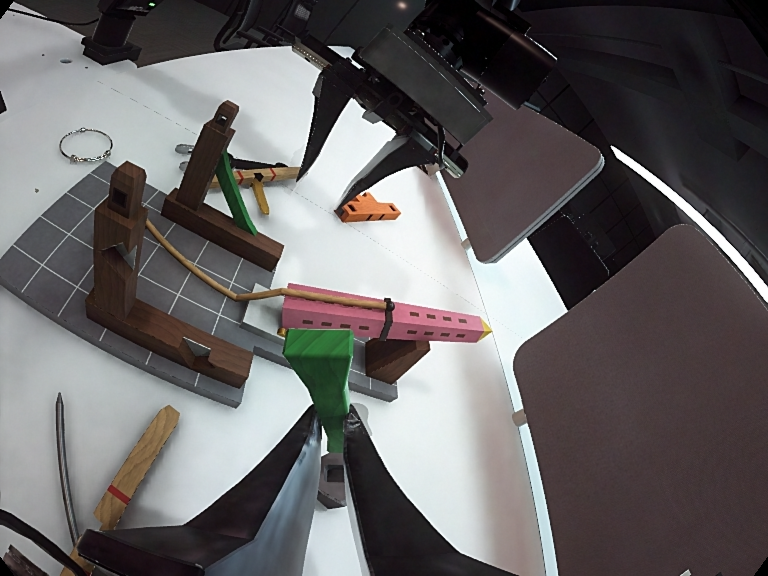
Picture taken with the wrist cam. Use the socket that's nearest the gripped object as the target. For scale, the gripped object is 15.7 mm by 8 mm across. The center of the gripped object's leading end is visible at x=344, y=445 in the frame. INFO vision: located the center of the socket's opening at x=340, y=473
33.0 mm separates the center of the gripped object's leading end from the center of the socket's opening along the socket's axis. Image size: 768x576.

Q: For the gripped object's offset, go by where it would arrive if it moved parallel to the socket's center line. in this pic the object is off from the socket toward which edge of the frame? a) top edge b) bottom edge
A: a
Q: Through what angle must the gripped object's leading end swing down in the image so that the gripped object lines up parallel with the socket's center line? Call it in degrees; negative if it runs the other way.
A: 0.6
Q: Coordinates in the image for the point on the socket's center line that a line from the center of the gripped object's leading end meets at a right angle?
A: x=334, y=460
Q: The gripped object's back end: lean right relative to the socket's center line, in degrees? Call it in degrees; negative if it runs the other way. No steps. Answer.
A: -0.2
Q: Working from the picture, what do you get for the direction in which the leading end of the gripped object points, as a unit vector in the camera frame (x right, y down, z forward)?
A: [-0.03, 0.68, 0.73]
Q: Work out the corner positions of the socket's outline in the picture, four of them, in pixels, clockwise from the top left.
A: x=324, y=464, x=357, y=464, x=357, y=482, x=323, y=481
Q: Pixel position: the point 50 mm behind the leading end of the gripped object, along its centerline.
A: x=333, y=403
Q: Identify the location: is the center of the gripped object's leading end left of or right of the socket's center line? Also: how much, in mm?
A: Right, 4.1 mm
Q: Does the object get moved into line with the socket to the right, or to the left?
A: left
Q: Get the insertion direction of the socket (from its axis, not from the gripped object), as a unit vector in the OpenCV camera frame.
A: [-0.04, 0.69, 0.72]
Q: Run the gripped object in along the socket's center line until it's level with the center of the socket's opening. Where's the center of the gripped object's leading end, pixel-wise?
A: x=348, y=461
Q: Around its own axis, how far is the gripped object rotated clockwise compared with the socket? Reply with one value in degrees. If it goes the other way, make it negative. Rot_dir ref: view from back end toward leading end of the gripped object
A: 1.0
